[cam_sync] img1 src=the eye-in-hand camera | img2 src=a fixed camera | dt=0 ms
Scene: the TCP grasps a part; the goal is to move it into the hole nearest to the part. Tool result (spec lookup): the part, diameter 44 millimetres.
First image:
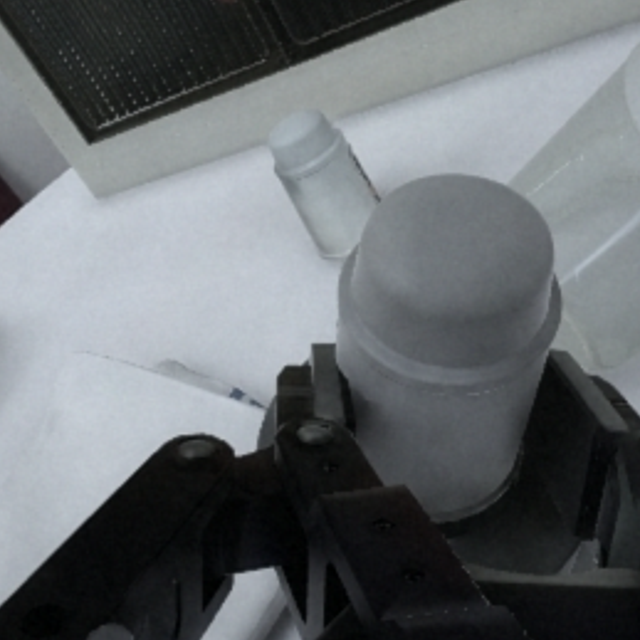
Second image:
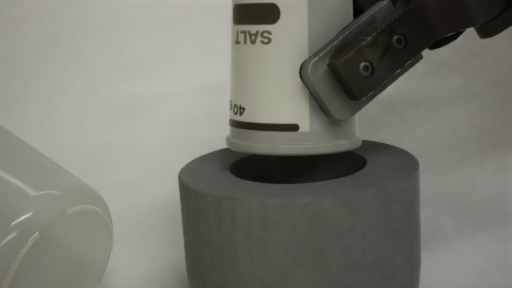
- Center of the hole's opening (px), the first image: (419, 449)
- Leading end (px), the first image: (421, 432)
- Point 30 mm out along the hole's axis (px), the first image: (421, 374)
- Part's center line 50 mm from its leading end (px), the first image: (447, 304)
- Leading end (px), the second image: (293, 146)
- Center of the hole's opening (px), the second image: (297, 164)
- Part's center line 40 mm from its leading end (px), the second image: (293, 22)
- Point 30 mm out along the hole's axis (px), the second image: (292, 73)
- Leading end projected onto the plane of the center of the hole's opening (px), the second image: (294, 164)
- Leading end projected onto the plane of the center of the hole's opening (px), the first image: (421, 446)
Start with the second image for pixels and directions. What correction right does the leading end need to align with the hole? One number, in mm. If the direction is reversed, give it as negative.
1.1
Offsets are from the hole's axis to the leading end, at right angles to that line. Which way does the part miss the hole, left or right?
left
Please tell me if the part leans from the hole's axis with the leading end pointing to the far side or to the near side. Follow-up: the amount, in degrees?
Near side, 6°
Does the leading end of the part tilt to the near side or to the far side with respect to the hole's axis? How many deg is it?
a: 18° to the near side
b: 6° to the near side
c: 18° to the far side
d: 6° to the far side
b
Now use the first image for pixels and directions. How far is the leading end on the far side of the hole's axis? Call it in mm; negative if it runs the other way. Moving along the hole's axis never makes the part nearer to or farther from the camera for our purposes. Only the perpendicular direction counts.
1.0
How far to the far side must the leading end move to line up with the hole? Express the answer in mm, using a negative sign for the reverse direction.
-1.0
